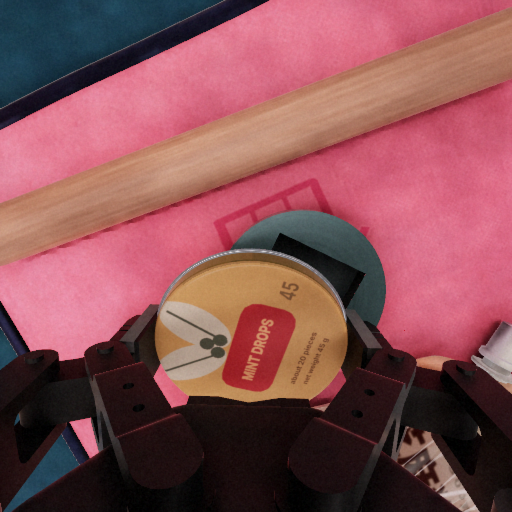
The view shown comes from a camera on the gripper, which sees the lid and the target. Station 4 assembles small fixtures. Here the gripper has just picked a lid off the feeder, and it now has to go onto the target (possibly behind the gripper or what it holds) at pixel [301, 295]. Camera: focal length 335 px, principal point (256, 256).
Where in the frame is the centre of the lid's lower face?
(251, 334)

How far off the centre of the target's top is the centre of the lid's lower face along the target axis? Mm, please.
11.8 mm

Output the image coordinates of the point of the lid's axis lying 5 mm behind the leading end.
(251, 342)

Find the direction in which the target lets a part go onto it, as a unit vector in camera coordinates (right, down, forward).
[0.01, -0.19, 0.98]

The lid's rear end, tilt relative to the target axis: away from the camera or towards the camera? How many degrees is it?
14 degrees away

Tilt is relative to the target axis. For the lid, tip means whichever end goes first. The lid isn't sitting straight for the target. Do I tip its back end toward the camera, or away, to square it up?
Toward

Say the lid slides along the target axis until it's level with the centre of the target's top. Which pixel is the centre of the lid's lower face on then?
(252, 323)

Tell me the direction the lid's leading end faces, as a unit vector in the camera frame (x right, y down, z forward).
[0.01, -0.42, 0.91]

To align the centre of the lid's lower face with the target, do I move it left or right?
Right

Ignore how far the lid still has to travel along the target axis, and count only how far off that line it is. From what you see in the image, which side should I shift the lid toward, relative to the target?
The right

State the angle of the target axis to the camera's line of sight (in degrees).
19

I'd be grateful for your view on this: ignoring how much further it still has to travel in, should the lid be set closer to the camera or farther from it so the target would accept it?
closer

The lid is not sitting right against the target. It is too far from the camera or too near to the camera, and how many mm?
Too far from the camera, by 9.9 mm.

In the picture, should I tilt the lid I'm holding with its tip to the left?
Yes

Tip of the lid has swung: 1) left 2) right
2

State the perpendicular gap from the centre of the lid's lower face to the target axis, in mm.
25.3
